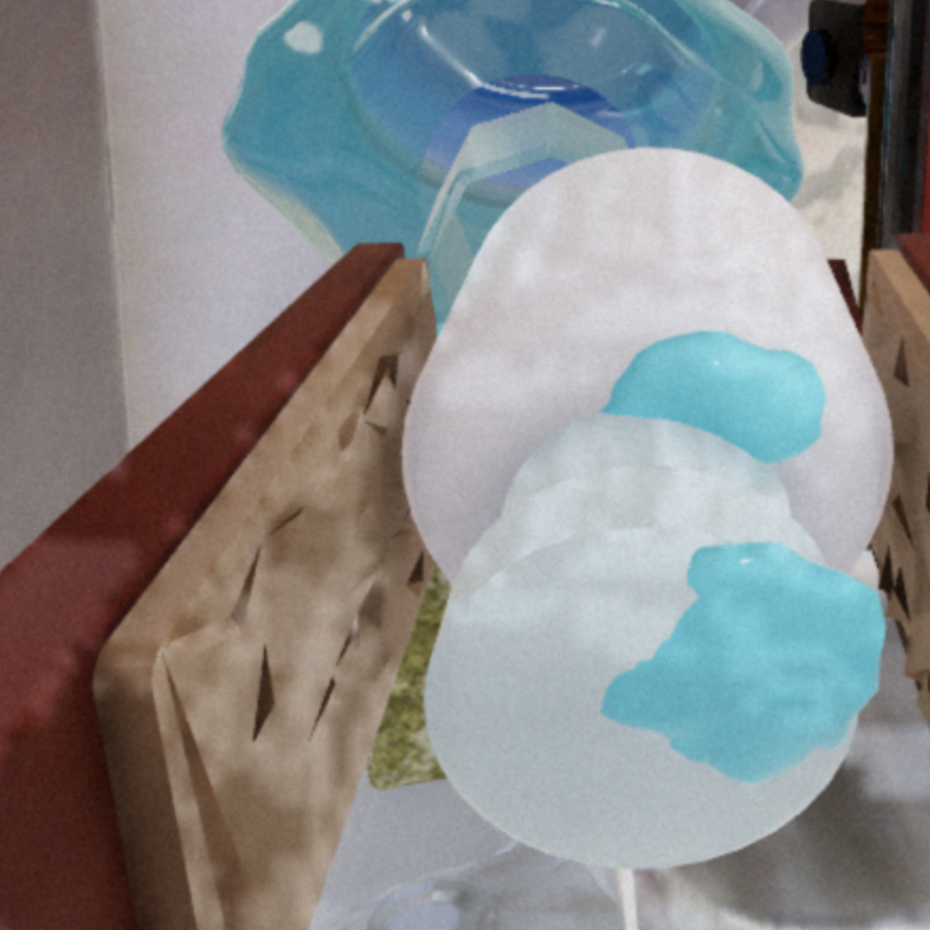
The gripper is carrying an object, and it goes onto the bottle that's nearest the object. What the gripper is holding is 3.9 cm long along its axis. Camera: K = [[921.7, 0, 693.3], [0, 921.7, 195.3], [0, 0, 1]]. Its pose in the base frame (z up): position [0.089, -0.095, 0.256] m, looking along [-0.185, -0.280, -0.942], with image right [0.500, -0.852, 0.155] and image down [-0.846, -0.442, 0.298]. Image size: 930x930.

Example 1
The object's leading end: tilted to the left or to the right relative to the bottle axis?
right
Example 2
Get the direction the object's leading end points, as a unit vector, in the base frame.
[0.07, -0.10, -0.99]
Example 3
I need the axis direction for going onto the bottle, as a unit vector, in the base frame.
[0.00, 0.00, -1.00]
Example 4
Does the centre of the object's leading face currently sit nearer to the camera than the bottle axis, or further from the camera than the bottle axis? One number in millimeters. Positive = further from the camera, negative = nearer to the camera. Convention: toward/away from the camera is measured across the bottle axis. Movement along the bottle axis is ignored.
-1.1
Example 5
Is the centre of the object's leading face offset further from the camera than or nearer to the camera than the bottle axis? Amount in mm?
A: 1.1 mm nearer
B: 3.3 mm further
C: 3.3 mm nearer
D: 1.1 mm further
A
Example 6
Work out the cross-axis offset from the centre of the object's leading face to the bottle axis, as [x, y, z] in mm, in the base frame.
[-6.1, 6.7, 0.0]
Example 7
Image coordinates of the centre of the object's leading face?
(652, 328)
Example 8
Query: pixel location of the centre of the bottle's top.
(544, 262)
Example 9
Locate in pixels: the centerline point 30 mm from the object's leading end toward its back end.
(648, 583)
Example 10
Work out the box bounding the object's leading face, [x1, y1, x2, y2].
[464, 148, 836, 486]
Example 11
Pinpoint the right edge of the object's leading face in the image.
(837, 310)
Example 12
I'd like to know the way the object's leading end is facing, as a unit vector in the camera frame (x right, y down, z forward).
[-0.04, -0.31, 0.95]
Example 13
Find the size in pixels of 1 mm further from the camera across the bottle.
9.0
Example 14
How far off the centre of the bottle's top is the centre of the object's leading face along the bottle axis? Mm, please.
21.0 mm
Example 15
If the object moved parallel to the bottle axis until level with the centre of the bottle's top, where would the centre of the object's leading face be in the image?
(629, 240)
